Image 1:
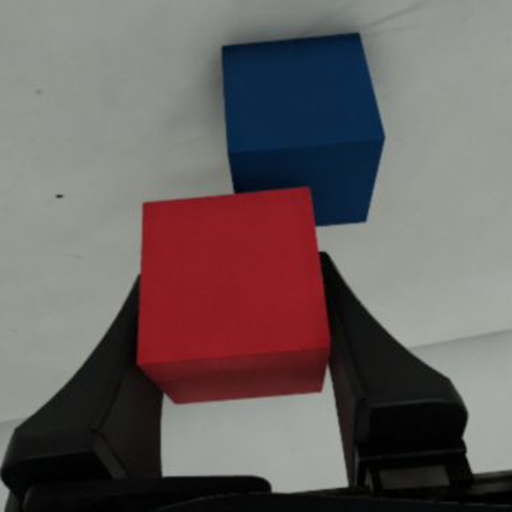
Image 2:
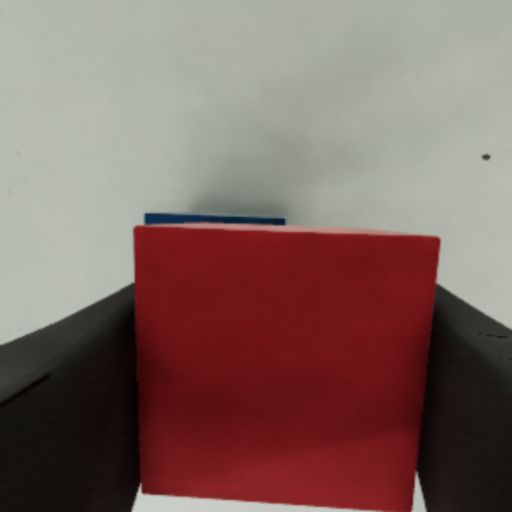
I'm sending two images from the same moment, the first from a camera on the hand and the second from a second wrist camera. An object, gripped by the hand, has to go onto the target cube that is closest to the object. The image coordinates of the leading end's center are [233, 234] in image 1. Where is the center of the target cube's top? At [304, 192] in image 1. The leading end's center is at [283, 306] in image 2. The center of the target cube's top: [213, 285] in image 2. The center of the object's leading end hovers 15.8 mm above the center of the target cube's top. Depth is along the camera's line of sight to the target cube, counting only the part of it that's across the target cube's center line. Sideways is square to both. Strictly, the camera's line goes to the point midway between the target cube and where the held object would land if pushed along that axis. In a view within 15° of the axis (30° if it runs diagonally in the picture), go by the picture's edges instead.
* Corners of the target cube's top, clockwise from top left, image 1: [226, 152], [387, 137], [367, 223], [239, 235]
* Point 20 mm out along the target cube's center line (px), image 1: [311, 240]
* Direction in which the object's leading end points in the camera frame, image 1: [-0.07, -0.89, 0.46]
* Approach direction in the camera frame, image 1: [-0.07, -0.87, 0.49]
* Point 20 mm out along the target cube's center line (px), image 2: [198, 300]
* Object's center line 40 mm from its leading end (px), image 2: [279, 354]
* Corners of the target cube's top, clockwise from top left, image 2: [142, 212], [286, 217], [280, 355], [146, 347]
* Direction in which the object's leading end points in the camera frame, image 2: [0.05, -0.15, 0.99]
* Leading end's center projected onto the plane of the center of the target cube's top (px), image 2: [285, 293]
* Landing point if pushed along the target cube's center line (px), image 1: [231, 196]
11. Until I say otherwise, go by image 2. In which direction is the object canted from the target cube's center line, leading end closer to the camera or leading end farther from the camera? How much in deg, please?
Farther, 2°
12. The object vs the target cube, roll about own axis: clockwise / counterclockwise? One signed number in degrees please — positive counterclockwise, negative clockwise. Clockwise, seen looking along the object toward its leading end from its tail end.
0
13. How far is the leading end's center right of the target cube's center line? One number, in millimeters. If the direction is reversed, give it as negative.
24
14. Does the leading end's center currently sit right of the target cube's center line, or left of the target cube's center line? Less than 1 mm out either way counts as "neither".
Right
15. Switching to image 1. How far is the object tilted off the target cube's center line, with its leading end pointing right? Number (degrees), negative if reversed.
0
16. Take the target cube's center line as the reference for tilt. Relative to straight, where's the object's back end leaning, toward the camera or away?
It's leaning away from the camera.
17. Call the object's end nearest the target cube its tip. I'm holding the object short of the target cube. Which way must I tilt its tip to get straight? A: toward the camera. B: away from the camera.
B
